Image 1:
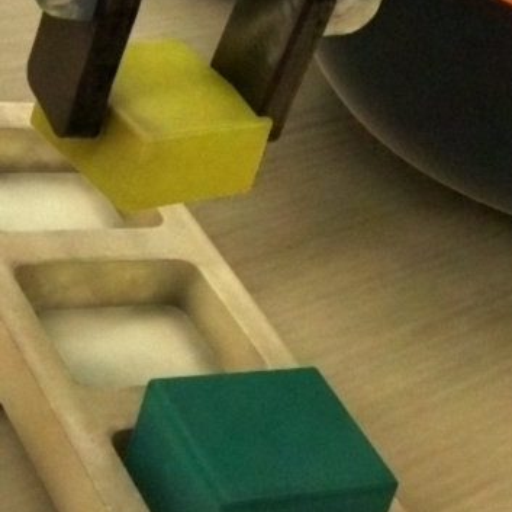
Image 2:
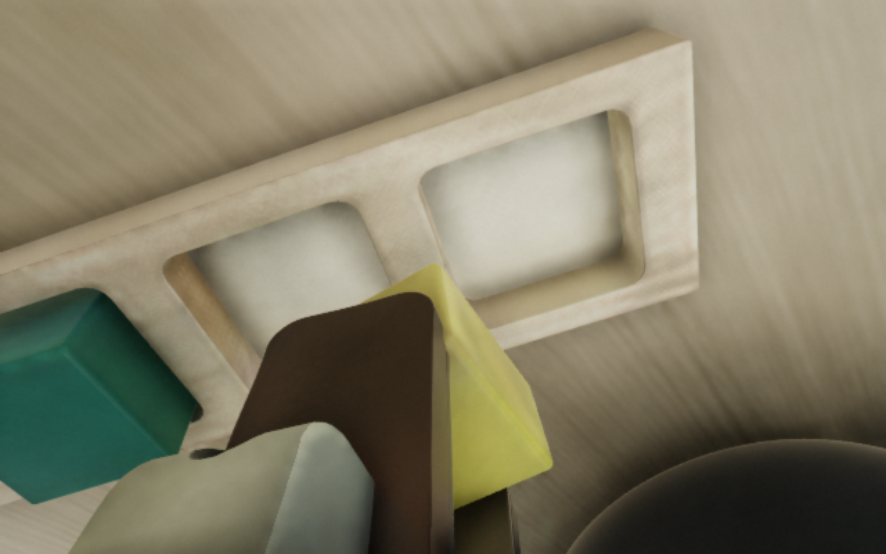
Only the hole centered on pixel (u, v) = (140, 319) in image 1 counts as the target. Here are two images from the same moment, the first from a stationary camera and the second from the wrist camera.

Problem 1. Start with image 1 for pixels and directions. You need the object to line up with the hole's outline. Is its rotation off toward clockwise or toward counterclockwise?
It's off toward counterclockwise.

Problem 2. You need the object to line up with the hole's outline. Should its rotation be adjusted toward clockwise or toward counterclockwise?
It should be adjusted toward clockwise.

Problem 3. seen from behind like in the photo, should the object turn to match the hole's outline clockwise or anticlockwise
clockwise

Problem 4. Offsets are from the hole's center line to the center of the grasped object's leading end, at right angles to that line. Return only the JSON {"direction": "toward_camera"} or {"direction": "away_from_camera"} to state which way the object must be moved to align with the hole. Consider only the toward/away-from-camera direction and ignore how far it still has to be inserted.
{"direction": "toward_camera"}

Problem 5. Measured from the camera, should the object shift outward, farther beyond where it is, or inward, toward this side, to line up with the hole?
Inward

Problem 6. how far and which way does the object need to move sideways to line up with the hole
8.5 mm right
